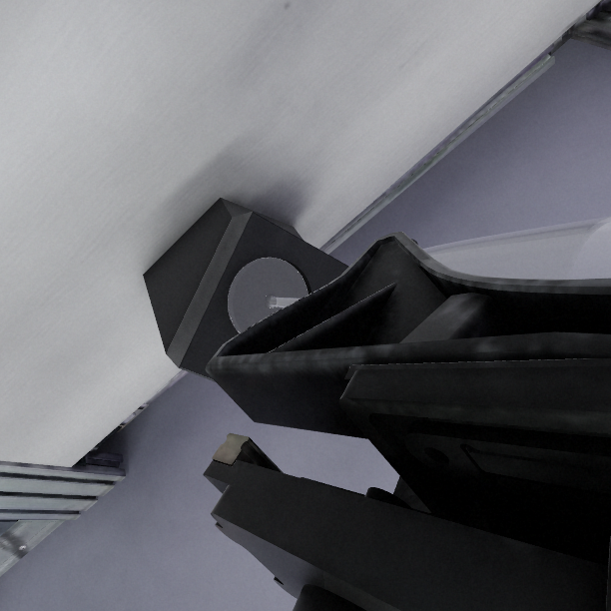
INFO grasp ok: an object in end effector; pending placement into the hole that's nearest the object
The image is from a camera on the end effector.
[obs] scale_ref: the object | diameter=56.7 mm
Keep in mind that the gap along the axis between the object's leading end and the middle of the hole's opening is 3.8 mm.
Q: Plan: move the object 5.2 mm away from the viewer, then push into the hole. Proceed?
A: Not yet. Swing the object's rear end 2.7° toward the bottom of the picture, pivoting on its leading end. Then make that move, and push it straight in.
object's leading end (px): (269, 301)
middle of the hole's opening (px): (274, 301)
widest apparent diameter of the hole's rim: 88 px
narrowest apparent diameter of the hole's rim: 79 px
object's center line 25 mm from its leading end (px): (285, 302)
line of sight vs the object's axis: 23.0°
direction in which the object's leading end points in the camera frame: [-0.43, 0.10, 0.90]
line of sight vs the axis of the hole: 24.3°
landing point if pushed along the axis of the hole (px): (267, 300)
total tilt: 2.8°
